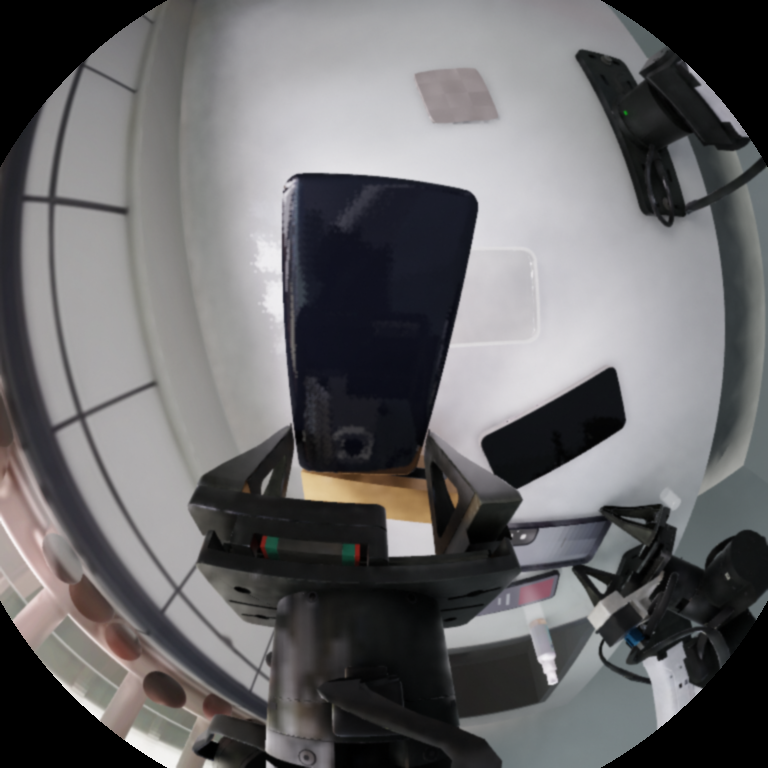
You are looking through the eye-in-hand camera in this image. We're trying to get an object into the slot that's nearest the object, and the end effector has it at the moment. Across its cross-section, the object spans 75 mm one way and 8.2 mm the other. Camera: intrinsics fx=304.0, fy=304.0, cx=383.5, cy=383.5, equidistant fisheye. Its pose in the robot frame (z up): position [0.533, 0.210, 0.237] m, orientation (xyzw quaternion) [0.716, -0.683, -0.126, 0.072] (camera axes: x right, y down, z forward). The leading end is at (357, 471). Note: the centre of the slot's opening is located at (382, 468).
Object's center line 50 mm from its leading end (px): (361, 414)
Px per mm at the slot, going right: 1.5
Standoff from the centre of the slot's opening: 0.20 cm
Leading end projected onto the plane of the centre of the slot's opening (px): (357, 473)
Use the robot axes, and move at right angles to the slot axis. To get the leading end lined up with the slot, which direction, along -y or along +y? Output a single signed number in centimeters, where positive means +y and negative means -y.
-1.59
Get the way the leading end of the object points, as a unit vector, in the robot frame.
[-0.94, 0.10, -0.33]
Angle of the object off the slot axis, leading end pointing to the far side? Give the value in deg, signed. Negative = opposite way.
5.7
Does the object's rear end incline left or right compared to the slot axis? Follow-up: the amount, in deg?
Right, 1.1 degrees
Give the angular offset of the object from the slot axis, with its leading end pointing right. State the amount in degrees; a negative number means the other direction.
-1.1
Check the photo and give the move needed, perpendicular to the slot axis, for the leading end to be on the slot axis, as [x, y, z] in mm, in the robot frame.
[0.6, -15.9, -7.5]
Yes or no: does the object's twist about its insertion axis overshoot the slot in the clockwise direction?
No
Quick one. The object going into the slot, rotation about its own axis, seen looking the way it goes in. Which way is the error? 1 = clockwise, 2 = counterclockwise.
2
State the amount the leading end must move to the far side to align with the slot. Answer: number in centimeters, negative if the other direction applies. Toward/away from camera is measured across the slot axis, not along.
0.65
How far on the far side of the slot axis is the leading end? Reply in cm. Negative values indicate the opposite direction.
-0.65
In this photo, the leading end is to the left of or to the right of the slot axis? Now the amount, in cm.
Left, 1.63 cm
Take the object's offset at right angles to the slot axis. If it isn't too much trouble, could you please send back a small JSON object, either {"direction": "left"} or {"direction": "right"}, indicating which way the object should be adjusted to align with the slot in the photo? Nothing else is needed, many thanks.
{"direction": "right"}
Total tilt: 5.8 degrees
